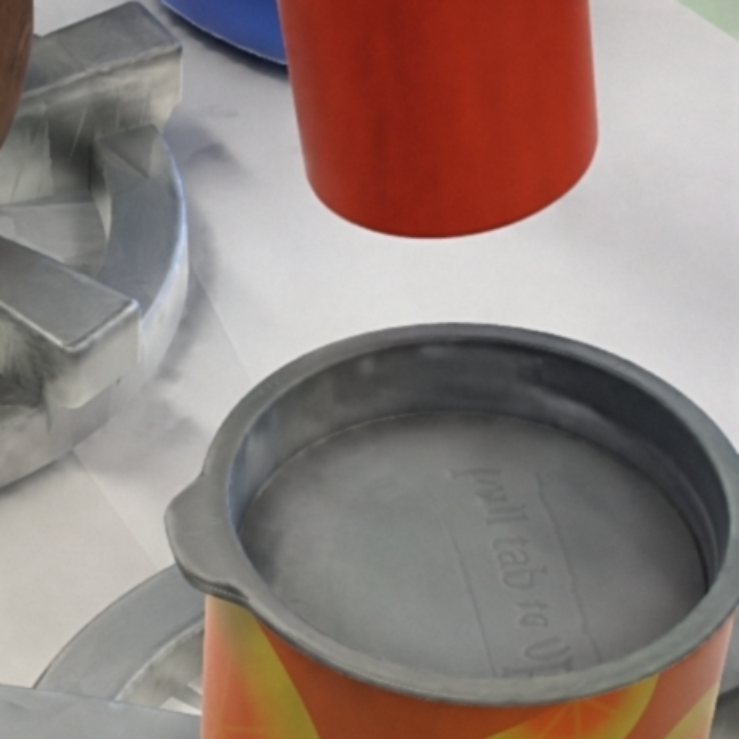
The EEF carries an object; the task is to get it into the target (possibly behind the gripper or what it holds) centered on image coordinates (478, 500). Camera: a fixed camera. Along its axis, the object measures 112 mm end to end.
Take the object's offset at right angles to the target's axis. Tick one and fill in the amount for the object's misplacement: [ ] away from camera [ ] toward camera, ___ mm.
Away from camera, 24.4 mm
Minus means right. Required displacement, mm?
-7.3 mm
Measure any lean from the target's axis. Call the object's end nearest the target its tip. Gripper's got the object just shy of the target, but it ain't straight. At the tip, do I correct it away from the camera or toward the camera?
Away
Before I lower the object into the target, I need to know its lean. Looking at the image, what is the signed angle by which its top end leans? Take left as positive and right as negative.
10°
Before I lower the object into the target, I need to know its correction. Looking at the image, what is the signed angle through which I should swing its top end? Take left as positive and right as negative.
-10°
